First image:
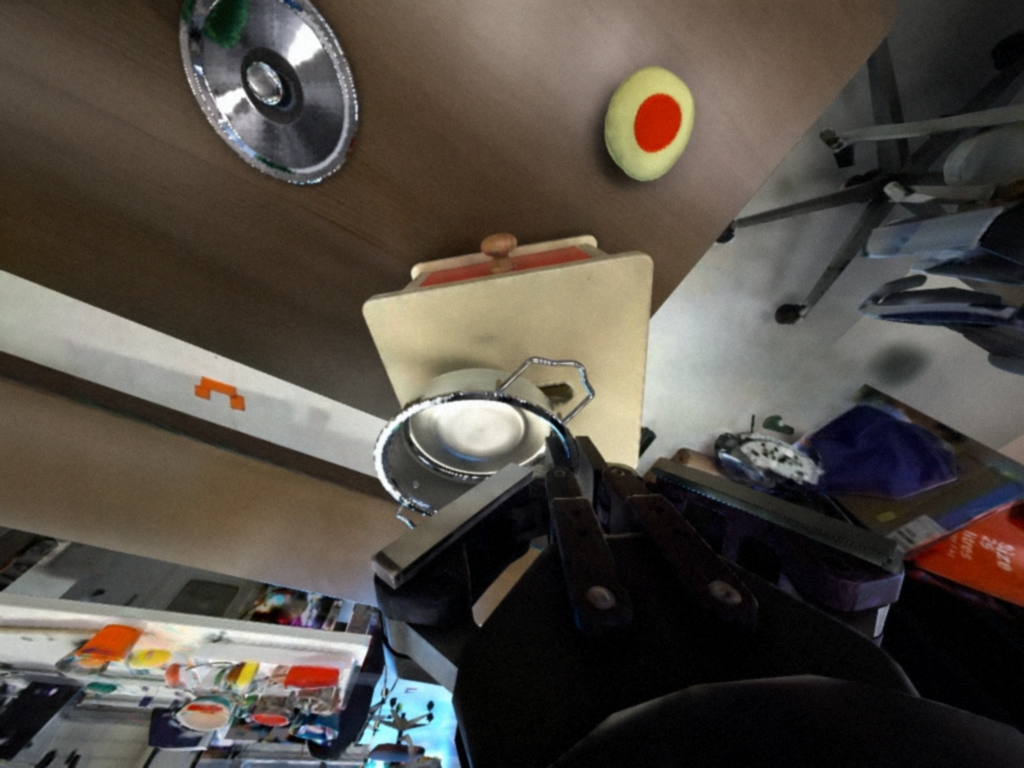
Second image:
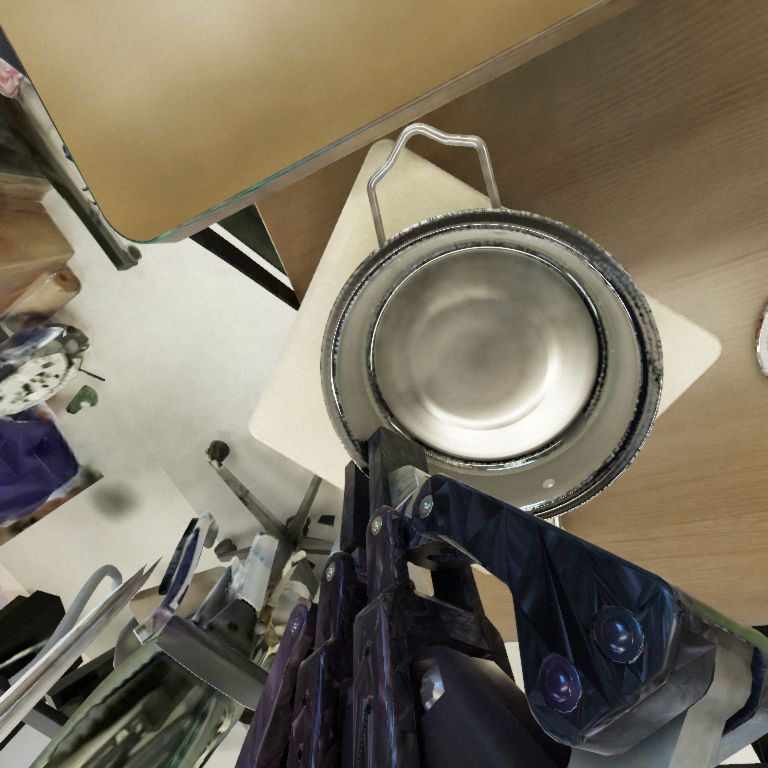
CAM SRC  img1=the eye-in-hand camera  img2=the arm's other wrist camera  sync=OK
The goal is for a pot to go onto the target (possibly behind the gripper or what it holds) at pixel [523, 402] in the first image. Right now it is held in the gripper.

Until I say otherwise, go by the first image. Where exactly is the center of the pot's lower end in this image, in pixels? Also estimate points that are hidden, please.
(481, 428)

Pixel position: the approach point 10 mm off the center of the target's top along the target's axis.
(524, 412)

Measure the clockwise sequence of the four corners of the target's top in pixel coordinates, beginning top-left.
(355, 304), (656, 253), (638, 471), (438, 498)

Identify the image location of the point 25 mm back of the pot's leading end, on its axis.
(479, 464)

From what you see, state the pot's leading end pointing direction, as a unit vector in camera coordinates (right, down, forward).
[-0.04, -0.60, 0.80]

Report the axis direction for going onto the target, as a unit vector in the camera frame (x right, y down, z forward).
[-0.03, -0.52, 0.85]

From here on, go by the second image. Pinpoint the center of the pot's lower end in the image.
(477, 362)

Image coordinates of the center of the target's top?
(445, 396)

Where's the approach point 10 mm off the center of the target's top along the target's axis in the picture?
(443, 406)

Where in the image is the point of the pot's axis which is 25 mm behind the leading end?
(472, 383)

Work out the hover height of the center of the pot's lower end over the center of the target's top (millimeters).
18.4 mm

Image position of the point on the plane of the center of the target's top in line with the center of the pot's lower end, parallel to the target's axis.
(477, 348)

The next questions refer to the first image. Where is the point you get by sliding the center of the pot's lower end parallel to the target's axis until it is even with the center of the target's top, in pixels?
(482, 409)

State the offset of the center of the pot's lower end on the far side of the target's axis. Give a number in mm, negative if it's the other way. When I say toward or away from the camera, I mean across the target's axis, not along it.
4.6

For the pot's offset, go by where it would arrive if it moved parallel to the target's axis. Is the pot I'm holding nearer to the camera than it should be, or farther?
It's farther than it should be.

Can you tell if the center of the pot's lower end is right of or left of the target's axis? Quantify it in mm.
Left, 24.9 mm

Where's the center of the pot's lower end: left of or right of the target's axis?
Left

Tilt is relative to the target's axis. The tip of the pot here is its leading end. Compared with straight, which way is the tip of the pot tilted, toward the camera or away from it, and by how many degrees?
Toward the camera, 5°

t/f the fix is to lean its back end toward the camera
true

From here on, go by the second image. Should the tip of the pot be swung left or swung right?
It should be swung left.

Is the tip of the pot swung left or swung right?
It's swung right.
